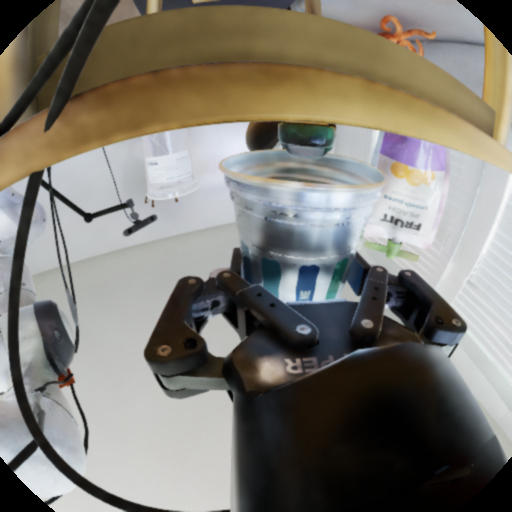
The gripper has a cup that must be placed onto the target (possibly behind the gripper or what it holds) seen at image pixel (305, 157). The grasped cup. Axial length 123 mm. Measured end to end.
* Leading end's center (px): (304, 160)
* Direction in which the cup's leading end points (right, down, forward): [-0.01, -0.82, -0.58]
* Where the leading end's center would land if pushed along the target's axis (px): (304, 156)
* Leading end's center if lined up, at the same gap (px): (305, 161)
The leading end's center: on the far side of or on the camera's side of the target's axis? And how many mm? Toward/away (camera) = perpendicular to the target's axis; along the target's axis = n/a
Hard to tell from this view: somewhere between 7.0 mm to the camera's side and 6.0 mm to the far side. I'd look again from closer, or from another side.
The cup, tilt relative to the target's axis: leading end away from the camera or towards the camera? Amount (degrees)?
1° away
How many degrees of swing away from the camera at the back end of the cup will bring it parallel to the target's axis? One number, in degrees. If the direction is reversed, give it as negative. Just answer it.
1
